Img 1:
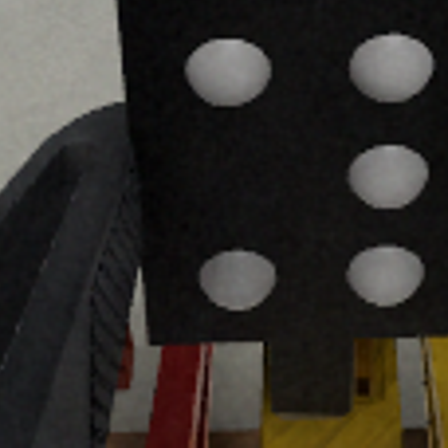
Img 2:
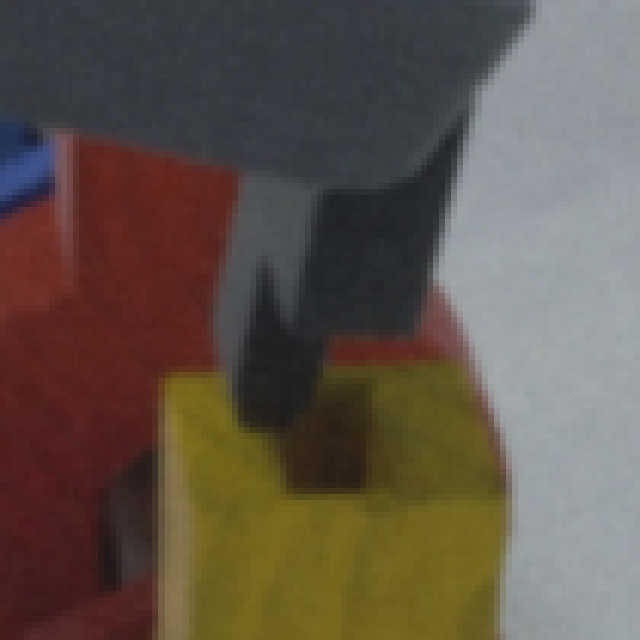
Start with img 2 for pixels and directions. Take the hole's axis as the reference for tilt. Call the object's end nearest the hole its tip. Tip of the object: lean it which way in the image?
Right
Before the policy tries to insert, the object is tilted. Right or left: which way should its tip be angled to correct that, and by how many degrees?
Right, 8 degrees
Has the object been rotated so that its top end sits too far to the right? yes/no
yes
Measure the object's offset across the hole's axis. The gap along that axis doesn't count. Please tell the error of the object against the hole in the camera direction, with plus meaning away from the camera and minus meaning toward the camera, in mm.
+1.1 mm
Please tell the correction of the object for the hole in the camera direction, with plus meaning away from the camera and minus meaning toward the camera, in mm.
-1.1 mm
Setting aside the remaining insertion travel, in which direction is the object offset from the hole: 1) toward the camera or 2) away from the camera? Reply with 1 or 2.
2
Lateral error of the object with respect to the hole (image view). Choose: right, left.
Left
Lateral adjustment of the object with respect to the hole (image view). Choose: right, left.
Right
